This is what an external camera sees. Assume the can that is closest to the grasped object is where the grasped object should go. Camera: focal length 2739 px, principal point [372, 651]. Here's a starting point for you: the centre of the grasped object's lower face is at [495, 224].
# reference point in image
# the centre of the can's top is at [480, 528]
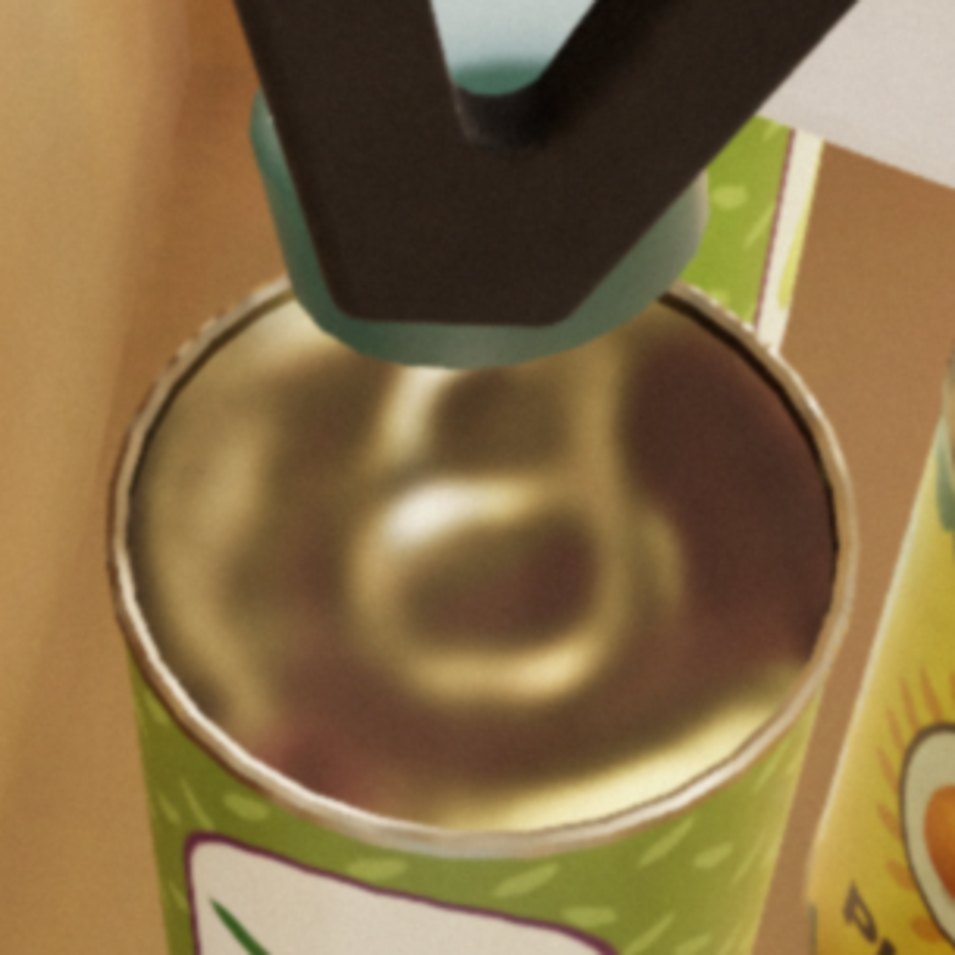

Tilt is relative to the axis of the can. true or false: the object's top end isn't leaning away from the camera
false
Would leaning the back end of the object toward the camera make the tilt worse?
No
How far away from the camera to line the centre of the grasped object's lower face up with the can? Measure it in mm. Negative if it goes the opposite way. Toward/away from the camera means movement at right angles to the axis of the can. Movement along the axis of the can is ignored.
0.4
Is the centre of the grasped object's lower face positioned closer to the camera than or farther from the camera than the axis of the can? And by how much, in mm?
closer, 0.4 mm
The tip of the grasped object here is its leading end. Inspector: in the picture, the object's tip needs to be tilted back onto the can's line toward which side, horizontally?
Left
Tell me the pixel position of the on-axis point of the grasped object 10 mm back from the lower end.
[470, 100]
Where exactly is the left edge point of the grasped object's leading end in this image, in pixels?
[286, 247]
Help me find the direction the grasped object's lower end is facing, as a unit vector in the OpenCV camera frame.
[0.19, 0.67, 0.72]
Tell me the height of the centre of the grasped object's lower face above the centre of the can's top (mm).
35.3 mm
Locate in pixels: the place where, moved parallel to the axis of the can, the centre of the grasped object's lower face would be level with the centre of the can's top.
[476, 532]
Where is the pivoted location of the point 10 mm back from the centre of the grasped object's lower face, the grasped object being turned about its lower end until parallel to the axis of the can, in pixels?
[501, 118]
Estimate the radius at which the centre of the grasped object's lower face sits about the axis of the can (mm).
0.5 mm
